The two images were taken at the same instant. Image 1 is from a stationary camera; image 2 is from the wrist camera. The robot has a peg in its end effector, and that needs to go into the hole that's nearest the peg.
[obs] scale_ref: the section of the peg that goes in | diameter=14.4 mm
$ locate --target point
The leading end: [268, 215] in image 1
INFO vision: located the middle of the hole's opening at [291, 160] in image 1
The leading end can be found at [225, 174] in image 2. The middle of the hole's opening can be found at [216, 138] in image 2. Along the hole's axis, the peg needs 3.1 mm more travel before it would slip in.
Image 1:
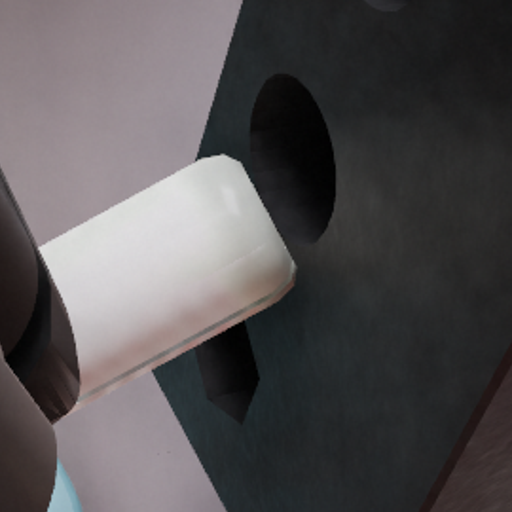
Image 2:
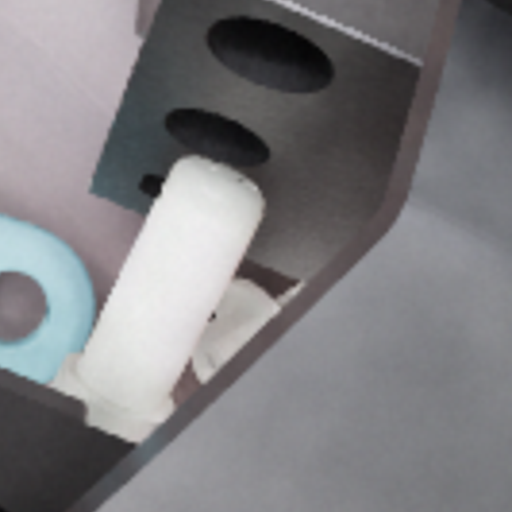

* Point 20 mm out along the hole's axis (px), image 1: [91, 192]
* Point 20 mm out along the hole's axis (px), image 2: [167, 268]
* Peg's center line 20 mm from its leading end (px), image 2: [165, 295]
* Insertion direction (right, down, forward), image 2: [0.37, -0.87, 0.33]
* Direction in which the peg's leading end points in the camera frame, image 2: [0.41, -0.88, -0.24]
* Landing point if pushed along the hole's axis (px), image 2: [232, 154]
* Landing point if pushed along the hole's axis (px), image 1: [298, 210]
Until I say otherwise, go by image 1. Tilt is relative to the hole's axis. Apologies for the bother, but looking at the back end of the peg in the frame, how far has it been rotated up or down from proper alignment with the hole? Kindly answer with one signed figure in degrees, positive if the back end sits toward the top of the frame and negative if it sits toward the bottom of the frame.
-19°
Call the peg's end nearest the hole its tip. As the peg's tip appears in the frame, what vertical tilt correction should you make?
Tip tilted down
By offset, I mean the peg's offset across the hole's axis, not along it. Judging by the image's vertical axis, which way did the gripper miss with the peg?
Down
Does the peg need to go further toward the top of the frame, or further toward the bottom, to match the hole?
Further toward the top
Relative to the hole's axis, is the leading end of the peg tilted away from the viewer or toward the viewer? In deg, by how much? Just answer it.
28° toward
